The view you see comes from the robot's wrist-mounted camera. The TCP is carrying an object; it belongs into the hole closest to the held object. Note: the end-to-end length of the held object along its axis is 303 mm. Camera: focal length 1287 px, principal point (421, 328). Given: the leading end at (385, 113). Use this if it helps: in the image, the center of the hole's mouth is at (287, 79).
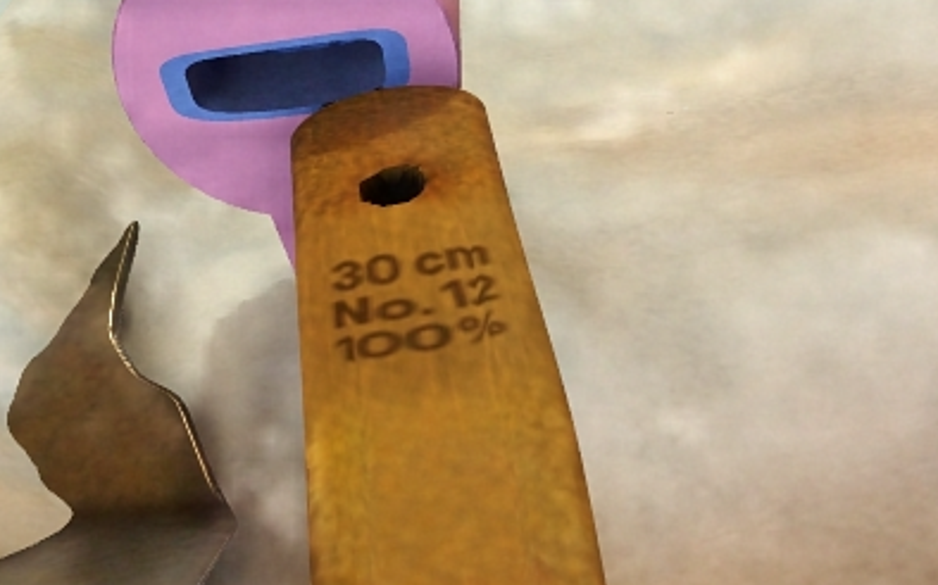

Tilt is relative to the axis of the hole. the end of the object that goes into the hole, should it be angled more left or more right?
right
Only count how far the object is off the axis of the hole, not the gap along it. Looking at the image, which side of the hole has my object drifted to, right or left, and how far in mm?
Right, 11.7 mm
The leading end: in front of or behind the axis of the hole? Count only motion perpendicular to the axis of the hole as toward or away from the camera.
Behind
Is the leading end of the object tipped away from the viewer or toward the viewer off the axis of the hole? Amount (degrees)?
Away, 3°
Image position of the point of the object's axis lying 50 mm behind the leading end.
(432, 403)
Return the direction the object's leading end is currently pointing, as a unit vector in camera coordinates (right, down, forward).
[-0.10, -0.63, 0.77]
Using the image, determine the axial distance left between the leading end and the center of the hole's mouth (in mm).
0.7 mm
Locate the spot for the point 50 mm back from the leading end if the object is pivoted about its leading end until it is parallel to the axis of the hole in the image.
(368, 422)
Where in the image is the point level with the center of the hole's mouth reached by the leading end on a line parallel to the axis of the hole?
(385, 110)
